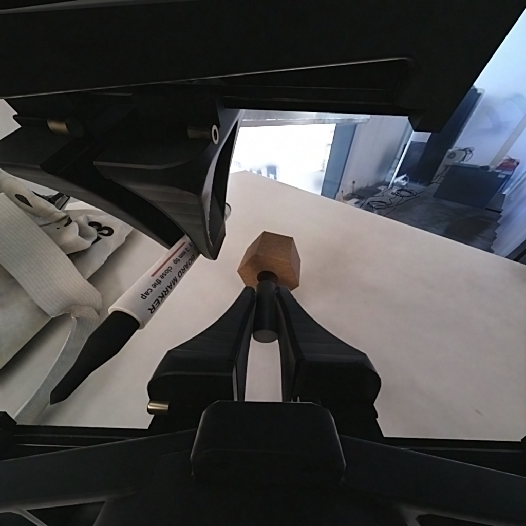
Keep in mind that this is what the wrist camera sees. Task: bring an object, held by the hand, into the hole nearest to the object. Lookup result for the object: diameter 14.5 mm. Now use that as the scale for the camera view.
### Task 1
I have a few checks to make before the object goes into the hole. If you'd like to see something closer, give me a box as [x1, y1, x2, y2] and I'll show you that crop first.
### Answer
[220, 220, 360, 360]
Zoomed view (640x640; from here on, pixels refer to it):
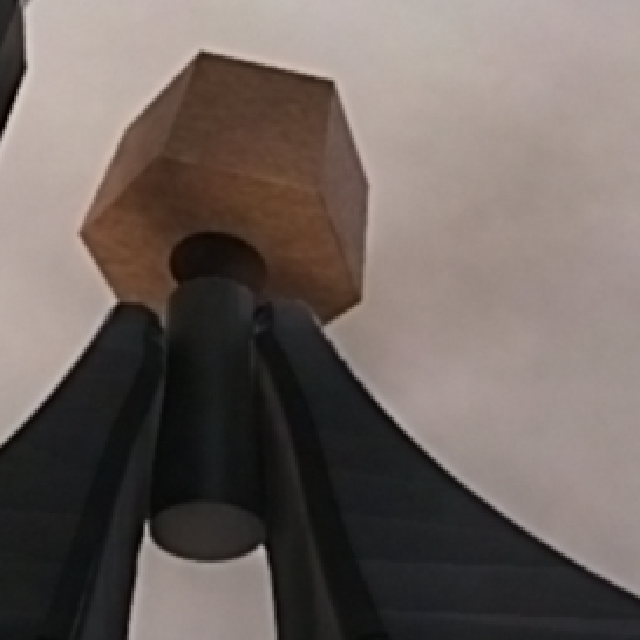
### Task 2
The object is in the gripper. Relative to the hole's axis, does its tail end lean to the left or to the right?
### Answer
right
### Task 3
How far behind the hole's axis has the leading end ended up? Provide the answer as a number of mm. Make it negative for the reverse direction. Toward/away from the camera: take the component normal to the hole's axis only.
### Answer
-5.7
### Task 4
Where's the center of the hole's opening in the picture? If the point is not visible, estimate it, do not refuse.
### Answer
[218, 269]
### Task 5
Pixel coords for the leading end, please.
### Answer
[212, 310]
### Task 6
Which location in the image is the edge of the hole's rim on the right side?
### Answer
[266, 282]
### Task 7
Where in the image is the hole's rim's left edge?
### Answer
[169, 257]
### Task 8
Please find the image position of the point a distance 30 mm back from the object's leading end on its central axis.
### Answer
[208, 491]
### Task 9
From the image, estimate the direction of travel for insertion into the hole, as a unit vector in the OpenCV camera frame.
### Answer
[0.19, -0.62, 0.76]
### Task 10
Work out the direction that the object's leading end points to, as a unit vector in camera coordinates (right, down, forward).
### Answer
[0.03, -0.64, 0.77]
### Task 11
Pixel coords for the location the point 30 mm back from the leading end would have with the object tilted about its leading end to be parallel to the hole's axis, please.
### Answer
[168, 486]
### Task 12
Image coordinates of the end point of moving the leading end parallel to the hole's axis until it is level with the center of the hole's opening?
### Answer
[227, 246]
